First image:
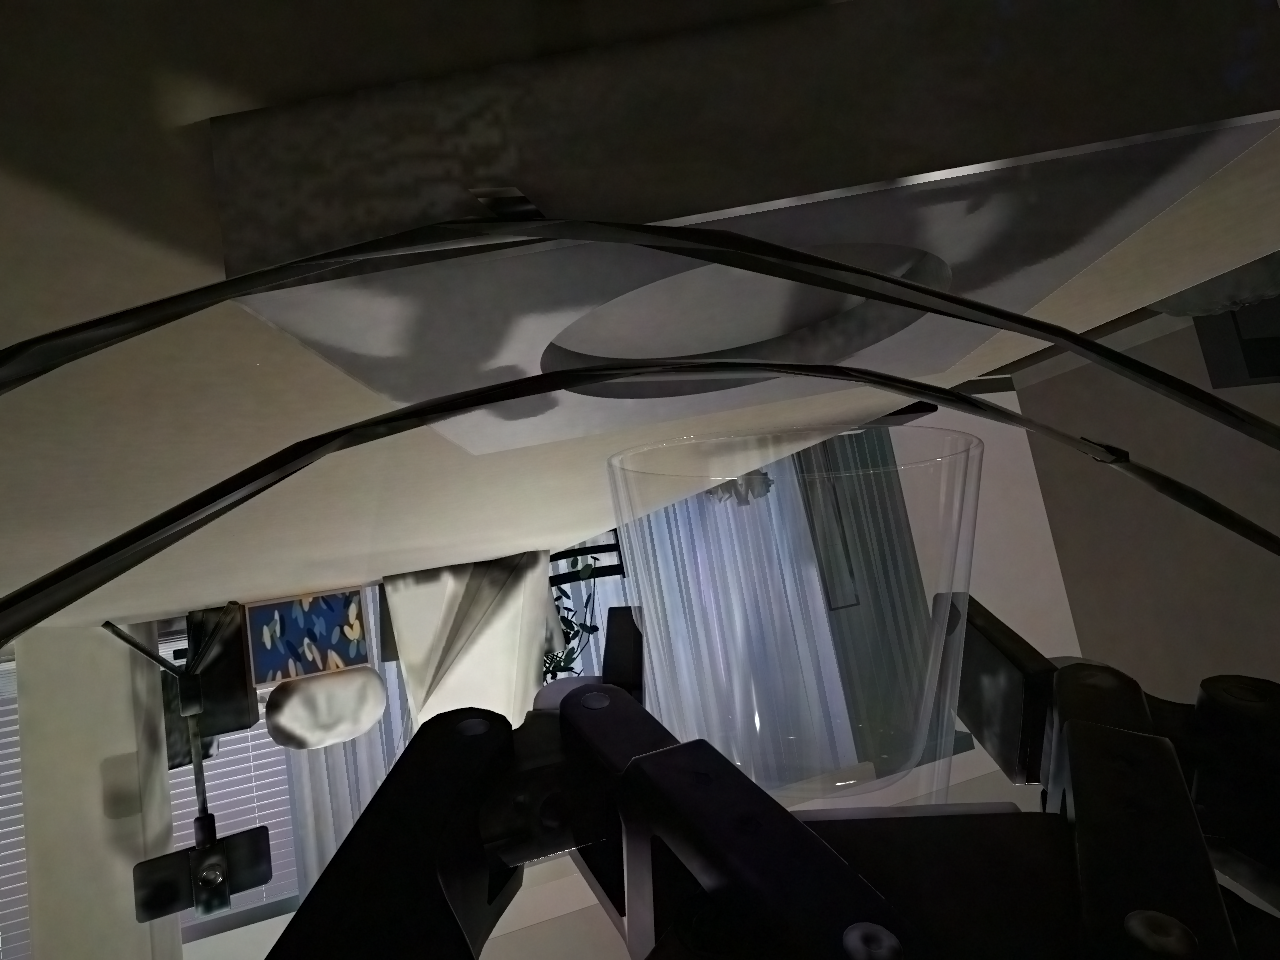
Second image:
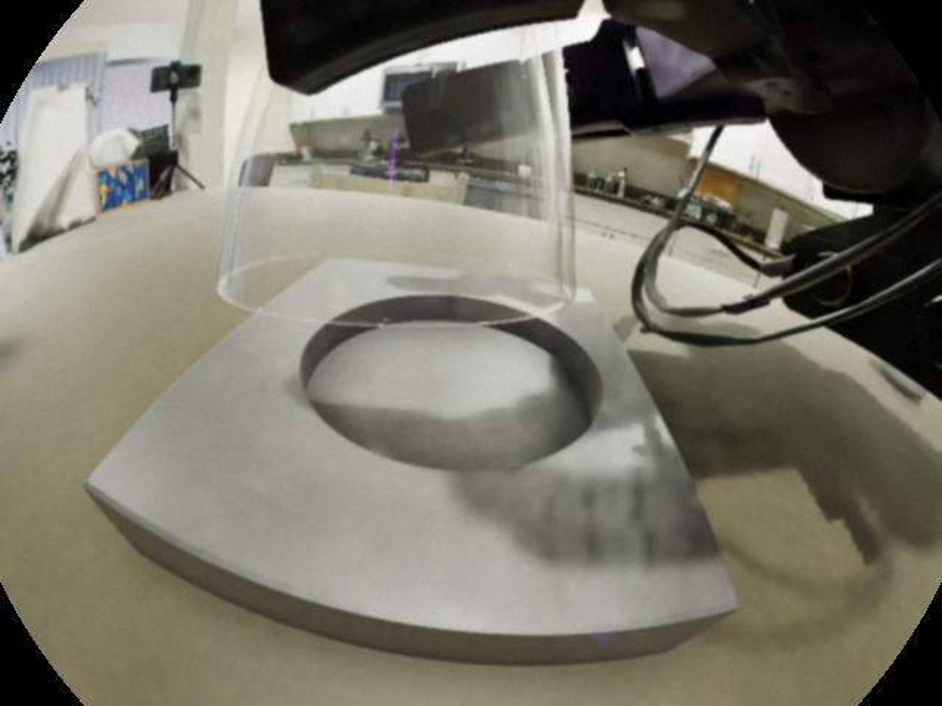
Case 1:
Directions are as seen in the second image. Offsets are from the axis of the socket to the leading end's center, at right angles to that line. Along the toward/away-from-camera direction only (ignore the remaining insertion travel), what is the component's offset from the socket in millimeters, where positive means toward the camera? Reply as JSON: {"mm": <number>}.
{"mm": 4.7}
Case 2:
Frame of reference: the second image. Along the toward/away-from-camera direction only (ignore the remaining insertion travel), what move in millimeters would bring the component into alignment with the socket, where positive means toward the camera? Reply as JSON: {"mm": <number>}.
{"mm": -4.7}
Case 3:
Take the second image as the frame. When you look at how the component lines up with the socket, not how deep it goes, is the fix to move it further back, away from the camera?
Yes
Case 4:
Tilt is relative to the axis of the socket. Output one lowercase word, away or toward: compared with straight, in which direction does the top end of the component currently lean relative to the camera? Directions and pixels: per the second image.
away
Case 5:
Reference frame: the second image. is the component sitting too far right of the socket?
no
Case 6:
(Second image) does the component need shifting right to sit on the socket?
yes
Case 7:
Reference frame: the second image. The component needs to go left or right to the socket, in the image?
Right
